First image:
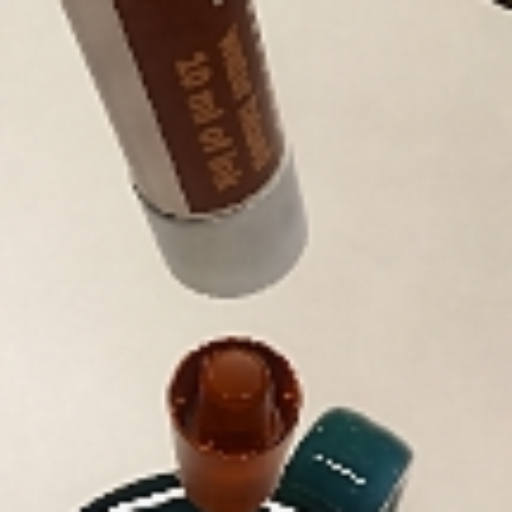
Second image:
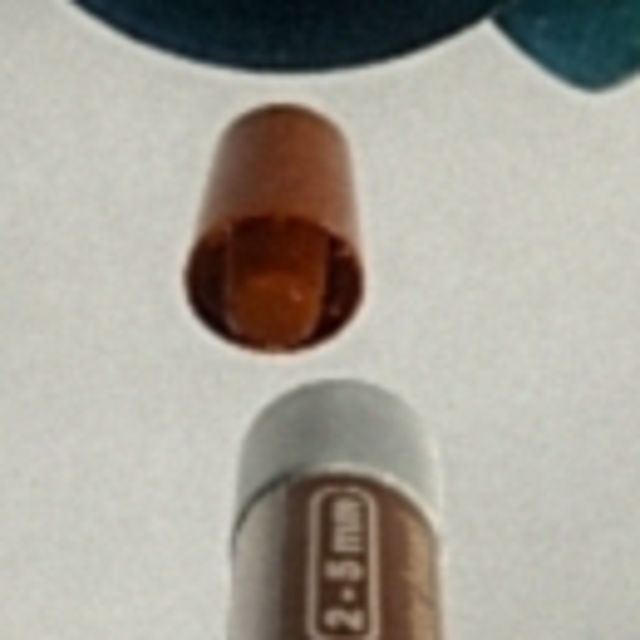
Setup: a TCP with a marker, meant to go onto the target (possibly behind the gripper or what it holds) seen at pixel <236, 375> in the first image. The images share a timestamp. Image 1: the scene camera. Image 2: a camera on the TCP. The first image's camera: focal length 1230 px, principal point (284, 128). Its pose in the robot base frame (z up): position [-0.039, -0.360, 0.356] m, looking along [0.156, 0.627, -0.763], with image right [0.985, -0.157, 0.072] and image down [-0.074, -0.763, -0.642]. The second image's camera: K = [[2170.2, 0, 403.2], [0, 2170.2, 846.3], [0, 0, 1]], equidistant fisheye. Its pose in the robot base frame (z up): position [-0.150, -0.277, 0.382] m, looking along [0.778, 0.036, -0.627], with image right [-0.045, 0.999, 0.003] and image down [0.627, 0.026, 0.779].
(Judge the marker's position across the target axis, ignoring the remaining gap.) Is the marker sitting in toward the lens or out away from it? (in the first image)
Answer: out
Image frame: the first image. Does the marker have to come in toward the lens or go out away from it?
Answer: in
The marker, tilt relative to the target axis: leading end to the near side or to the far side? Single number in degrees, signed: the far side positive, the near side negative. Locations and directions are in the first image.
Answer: 2
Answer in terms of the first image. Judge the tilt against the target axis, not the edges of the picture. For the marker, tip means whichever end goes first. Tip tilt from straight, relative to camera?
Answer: 2° away from the camera.
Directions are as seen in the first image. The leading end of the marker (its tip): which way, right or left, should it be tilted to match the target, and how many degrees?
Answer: Left, 13°
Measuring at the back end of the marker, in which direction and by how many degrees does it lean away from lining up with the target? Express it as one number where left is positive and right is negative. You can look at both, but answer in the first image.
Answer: +13°
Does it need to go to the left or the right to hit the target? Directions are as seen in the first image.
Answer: right
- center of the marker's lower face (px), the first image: (234, 234)
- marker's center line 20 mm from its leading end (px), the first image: (201, 131)
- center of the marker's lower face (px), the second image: (338, 467)
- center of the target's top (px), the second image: (271, 317)
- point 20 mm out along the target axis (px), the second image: (262, 452)
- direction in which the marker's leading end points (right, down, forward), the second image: [-0.02, -0.62, 0.78]
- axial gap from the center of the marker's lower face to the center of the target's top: 22.0 mm
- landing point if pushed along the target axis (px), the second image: (342, 317)
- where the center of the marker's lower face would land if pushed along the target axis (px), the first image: (228, 329)
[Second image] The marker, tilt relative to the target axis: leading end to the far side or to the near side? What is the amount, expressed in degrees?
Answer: far side, 13 deg
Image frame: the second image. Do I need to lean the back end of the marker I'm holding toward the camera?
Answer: No.
